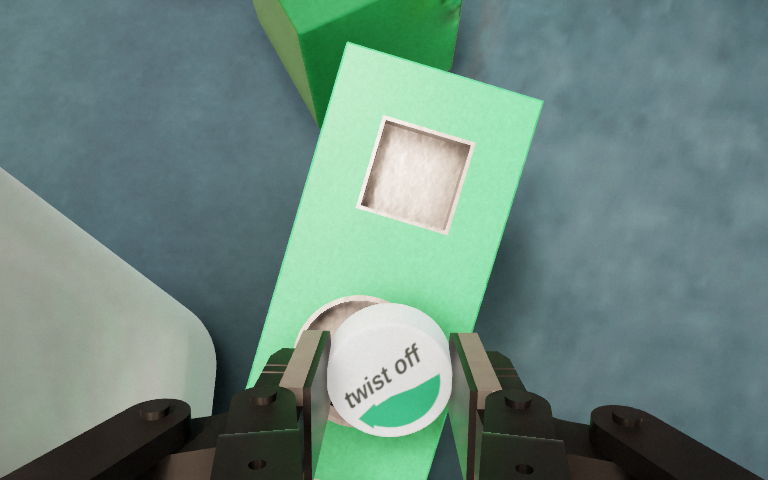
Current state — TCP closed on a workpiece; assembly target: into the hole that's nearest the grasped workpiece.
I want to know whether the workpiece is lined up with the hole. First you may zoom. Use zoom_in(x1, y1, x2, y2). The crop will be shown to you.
zoom_in(270, 190, 550, 470)
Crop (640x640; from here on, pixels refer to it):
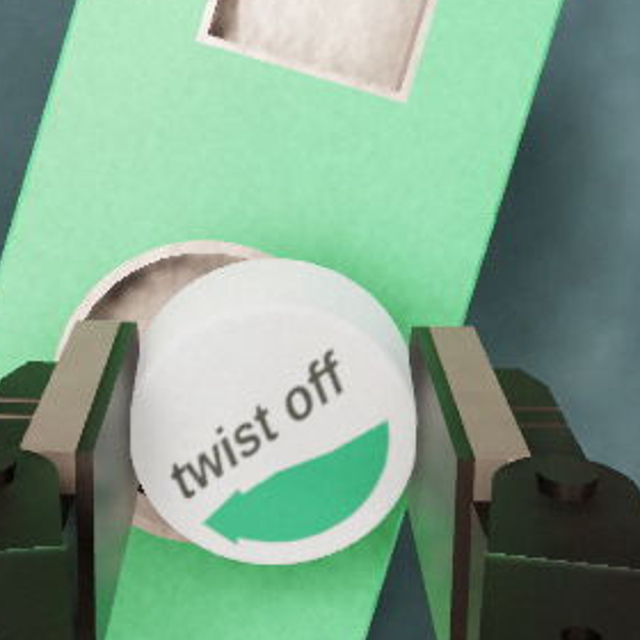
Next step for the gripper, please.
Tilt the workpiece's tail end 12.2° up in the image, pivoting on its leading end. Shift the workpiece 8.3 mm left and 1.8 mm down in the image. Then guide it straight in.
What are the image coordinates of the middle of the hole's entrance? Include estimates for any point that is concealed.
(204, 392)
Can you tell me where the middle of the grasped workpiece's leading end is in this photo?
(273, 388)
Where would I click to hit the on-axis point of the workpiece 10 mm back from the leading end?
(273, 429)
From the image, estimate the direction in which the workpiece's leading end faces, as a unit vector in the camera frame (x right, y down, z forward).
[0.01, -0.26, 0.97]
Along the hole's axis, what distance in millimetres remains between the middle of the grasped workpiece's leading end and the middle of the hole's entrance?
Can't tell exactly from nearly end-on: roughly 0 to 17 mm. A look from the side would settle it.
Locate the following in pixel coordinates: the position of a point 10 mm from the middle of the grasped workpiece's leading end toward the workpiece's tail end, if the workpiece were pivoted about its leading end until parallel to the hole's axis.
(273, 411)
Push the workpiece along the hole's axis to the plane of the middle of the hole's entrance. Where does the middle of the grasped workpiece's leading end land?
(273, 378)
